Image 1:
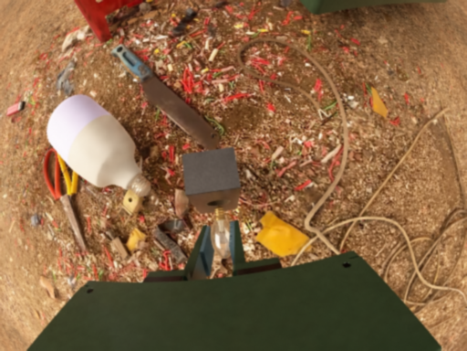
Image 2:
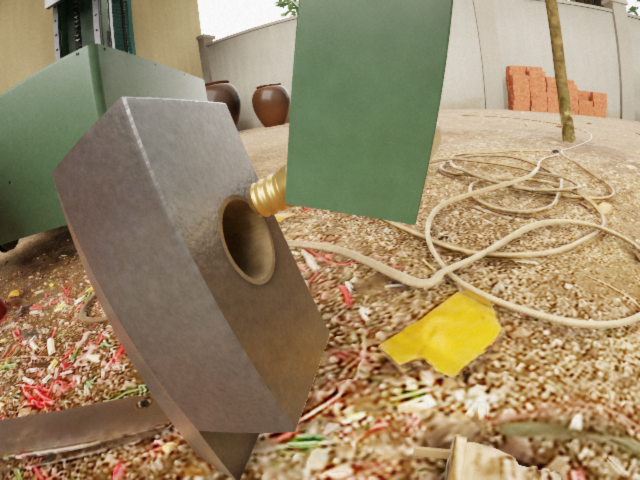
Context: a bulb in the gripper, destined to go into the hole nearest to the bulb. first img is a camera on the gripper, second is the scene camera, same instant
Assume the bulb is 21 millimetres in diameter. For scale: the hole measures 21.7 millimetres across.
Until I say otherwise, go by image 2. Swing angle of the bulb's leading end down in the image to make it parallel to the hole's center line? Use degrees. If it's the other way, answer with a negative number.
-1

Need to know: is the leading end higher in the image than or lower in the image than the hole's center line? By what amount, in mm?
higher, 7.9 mm

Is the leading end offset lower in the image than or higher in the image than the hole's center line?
higher

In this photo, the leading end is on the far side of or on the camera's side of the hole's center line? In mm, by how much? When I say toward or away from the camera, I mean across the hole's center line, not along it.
camera's side, 0.6 mm

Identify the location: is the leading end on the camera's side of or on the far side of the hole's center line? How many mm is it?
camera's side, 0.6 mm

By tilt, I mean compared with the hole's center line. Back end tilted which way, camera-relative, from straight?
Toward the camera.

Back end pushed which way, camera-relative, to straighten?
Away from the camera.
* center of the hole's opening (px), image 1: [218, 203]
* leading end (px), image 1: [218, 206]
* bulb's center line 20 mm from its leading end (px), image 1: [221, 227]
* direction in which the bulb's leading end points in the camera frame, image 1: [-0.13, -0.93, 0.35]
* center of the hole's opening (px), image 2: [249, 238]
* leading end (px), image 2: [251, 203]
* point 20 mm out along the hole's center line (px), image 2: [318, 212]
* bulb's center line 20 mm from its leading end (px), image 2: [323, 172]
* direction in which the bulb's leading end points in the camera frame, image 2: [-0.88, 0.31, 0.35]
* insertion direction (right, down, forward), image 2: [-0.89, 0.30, 0.33]
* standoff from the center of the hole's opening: 4.8 mm
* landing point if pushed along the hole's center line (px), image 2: [236, 210]
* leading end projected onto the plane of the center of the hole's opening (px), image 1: [217, 201]
